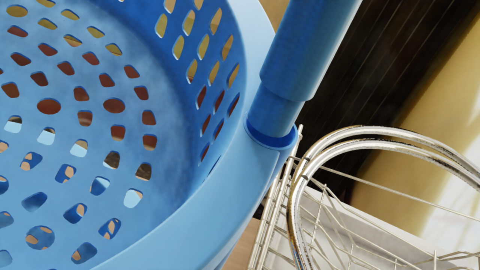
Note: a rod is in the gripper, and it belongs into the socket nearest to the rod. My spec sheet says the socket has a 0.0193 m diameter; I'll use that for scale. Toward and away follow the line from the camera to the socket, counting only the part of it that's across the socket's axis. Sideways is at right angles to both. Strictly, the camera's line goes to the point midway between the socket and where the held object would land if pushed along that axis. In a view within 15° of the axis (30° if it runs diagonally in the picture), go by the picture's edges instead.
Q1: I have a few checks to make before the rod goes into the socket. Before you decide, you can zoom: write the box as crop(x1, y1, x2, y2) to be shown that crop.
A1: crop(200, 30, 380, 210)
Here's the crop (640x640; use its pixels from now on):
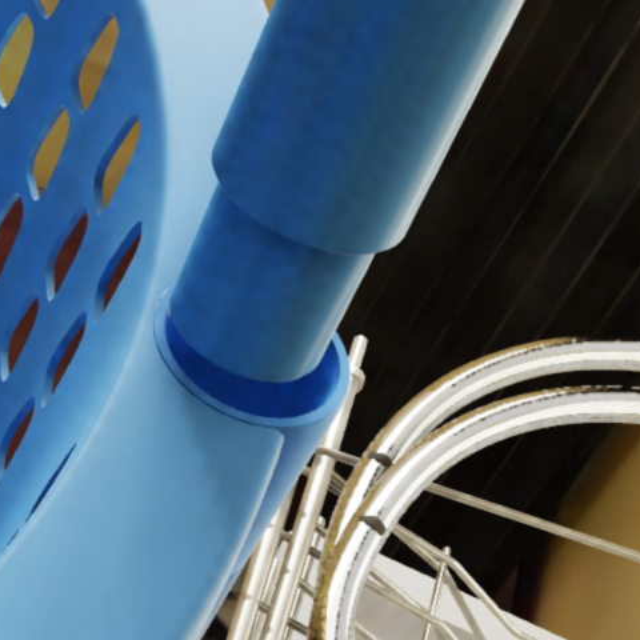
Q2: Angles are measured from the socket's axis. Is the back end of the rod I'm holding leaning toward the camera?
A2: No.
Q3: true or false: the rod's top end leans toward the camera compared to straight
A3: false
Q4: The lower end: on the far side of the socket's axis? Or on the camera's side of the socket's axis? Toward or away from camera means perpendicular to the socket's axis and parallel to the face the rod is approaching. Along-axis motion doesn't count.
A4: camera's side
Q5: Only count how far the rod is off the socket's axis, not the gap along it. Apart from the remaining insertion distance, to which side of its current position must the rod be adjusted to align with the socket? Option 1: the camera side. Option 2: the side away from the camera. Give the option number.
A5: 2
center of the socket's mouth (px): (253, 345)
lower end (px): (243, 331)
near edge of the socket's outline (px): (224, 402)
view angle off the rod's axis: 58°
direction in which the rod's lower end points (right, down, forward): [-0.33, 0.76, 0.56]
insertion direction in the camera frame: [-0.30, 0.65, 0.70]
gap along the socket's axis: 2.0 mm
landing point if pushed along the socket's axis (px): (237, 343)
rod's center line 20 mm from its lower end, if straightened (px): (312, 197)
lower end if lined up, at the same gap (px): (259, 333)
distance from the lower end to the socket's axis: 1.8 mm
